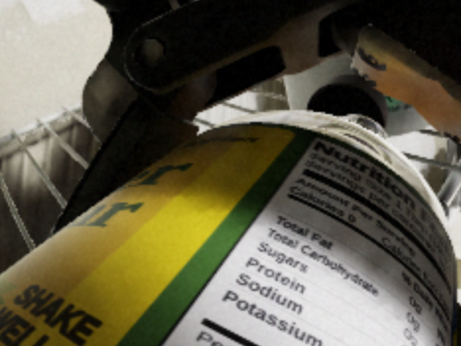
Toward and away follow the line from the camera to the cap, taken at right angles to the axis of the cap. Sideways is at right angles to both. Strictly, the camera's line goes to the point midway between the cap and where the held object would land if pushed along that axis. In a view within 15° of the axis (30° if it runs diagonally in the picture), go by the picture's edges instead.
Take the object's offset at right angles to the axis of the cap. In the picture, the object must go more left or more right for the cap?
More left
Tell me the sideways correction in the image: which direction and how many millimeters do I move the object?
Left, 8.5 mm
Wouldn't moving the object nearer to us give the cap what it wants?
Yes
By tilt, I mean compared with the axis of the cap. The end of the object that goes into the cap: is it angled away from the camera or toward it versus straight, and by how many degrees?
Away from the camera, 7°
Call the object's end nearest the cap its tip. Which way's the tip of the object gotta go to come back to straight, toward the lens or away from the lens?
Toward
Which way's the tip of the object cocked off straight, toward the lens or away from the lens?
Away
